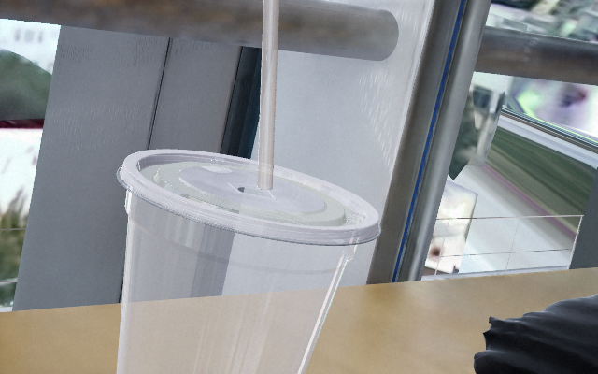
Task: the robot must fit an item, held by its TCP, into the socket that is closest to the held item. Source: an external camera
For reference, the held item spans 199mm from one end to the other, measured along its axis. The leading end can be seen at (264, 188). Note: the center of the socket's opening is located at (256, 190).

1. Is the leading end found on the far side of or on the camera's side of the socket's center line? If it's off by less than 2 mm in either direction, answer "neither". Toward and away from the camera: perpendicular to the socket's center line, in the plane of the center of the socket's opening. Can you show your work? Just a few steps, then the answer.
Leading end at (264, 188), socket at (256, 190)
Gap along the axis ≈ 2.7 mm
Pushed straight in, it lands at (263, 195)
Its miss has a component of 3.6 px towards the camera
Scale that way ≈ 0.62 px/mm
Offset = 3.6 / 0.62 = 5.8 mm
Answer: camera's side

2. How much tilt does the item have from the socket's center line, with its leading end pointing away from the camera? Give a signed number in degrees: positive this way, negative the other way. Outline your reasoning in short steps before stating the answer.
If it were straight, the item would be seen about 77° from end-on
It's seen about 84° from end-on
Its upper end leans 84 - 77 = 7° away from the camera, so its leading end points towards the camera
Answer: -7

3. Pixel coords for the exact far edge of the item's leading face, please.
(265, 187)

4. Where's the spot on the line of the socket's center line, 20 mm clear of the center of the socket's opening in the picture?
(266, 139)

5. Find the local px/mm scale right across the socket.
2.6

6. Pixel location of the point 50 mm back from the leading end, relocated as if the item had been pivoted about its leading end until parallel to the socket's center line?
(292, 57)

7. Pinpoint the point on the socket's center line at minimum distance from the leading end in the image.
(257, 183)
